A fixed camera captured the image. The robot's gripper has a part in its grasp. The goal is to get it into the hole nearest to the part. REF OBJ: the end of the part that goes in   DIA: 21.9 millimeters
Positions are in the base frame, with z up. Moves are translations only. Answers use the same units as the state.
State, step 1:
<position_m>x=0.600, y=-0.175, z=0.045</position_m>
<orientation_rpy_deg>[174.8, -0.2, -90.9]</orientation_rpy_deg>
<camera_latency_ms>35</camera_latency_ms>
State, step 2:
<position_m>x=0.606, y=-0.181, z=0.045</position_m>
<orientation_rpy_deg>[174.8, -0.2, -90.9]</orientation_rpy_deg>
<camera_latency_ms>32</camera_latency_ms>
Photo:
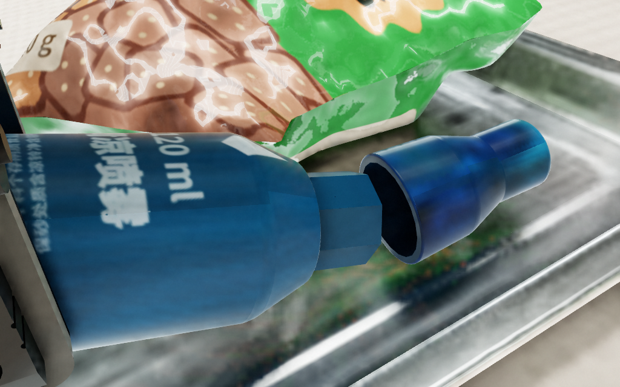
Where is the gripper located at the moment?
x=0.606, y=-0.181, z=0.045
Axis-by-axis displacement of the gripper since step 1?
x=0.006, y=-0.006, z=0.000
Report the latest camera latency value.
32 ms
